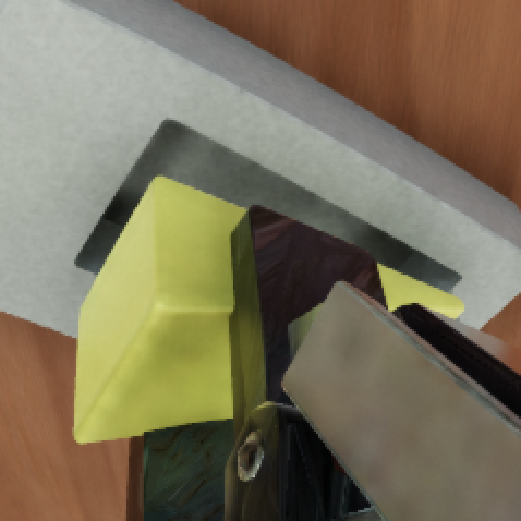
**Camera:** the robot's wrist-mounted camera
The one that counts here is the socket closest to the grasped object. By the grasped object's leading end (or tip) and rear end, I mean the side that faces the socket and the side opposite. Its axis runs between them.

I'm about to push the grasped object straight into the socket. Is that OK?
Not yet. Twist the grasped object 3° clockwise, as seen from its rear end. Then guide it straight in.

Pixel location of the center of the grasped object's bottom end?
(279, 299)

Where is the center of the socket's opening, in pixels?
(277, 267)

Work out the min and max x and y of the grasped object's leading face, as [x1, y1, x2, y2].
[77, 170, 466, 392]

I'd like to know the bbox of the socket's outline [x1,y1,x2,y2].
[71, 116, 467, 378]

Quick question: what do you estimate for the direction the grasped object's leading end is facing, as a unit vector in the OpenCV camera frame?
[-0.16, -0.75, 0.65]

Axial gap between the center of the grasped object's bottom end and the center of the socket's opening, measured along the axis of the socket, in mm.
9 mm

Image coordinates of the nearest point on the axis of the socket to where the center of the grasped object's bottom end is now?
(283, 301)

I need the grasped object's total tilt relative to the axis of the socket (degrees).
2°
